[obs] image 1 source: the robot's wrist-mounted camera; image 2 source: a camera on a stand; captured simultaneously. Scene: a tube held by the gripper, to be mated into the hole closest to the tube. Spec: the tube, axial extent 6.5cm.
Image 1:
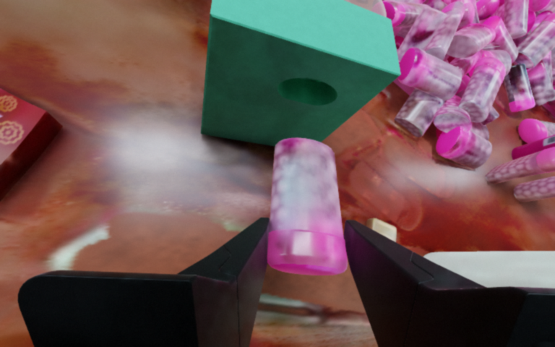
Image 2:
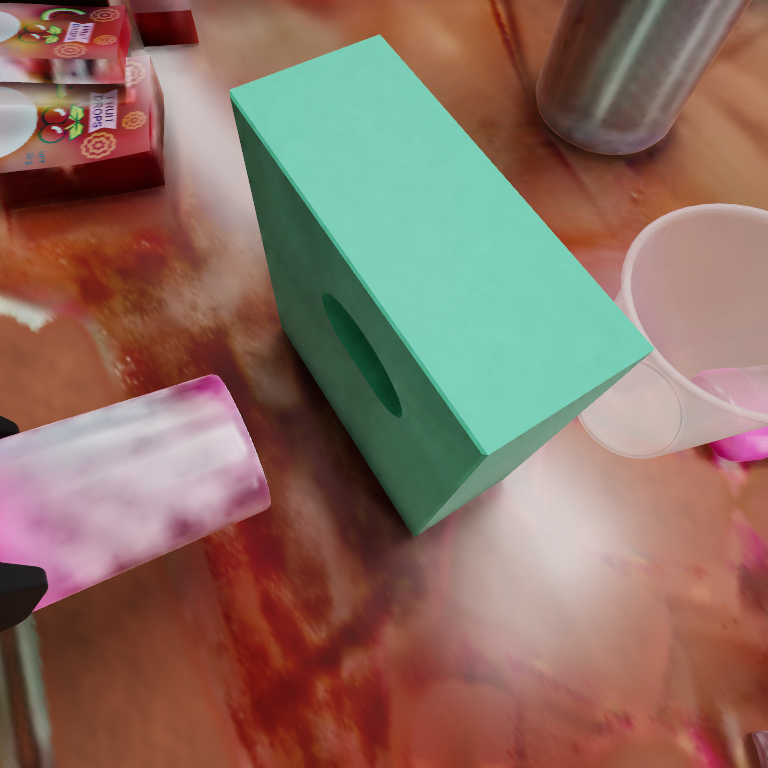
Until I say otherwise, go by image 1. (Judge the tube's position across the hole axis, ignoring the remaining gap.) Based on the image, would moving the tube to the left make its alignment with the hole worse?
Yes

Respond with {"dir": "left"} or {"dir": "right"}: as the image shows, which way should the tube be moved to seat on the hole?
{"dir": "right"}

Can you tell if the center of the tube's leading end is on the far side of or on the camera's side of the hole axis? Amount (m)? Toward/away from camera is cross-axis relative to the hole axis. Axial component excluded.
far side, 0.0078 m

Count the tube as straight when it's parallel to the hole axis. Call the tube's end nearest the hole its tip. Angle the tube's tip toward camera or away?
toward

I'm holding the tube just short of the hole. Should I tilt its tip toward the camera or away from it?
Toward the camera.
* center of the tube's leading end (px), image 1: (306, 149)
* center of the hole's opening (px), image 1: (308, 91)
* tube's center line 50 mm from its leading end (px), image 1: (308, 237)
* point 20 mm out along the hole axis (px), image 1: (309, 122)
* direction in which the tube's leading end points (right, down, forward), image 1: [0.04, -0.86, 0.51]
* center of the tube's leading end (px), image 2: (243, 436)
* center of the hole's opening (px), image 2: (360, 351)
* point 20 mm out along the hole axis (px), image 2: (284, 392)
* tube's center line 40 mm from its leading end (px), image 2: (55, 506)
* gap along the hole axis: 0.0327 m
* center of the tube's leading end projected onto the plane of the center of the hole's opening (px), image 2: (362, 370)
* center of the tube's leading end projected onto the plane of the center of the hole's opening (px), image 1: (305, 100)

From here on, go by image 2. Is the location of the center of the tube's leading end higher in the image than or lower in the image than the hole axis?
lower
